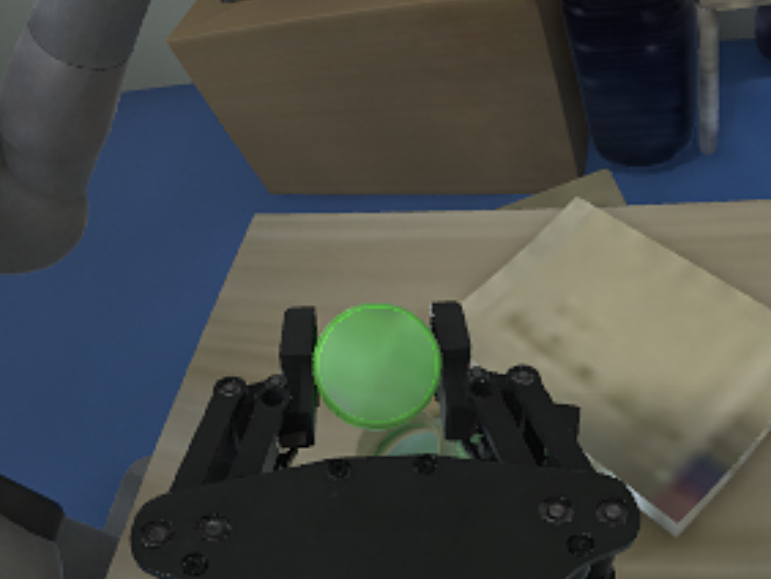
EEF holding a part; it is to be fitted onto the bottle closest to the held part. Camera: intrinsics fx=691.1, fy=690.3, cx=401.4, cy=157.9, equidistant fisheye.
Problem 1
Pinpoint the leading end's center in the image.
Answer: [375, 371]
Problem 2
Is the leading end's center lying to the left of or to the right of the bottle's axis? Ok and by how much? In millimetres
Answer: right, 0.2 mm
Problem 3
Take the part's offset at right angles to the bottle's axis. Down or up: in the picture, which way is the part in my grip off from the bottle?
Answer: up
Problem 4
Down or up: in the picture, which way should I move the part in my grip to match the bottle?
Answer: down
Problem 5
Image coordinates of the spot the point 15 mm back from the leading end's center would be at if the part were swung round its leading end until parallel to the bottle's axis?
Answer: [352, 343]
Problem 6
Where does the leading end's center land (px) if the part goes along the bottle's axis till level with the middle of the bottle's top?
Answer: [399, 398]
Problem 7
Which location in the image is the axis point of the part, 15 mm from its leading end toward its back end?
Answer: [375, 364]
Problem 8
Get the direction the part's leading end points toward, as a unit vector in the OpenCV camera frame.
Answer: [-0.03, 0.41, 0.91]
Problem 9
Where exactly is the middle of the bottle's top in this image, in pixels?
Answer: [398, 448]
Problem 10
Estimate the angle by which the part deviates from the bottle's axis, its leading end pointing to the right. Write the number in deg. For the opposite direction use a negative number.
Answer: -20
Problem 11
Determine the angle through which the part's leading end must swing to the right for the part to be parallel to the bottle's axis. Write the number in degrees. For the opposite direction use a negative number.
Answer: 20
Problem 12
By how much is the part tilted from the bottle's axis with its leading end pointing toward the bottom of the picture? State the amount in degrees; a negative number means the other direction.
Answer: -21
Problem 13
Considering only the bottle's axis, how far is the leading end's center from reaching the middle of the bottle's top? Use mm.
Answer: 17.4 mm
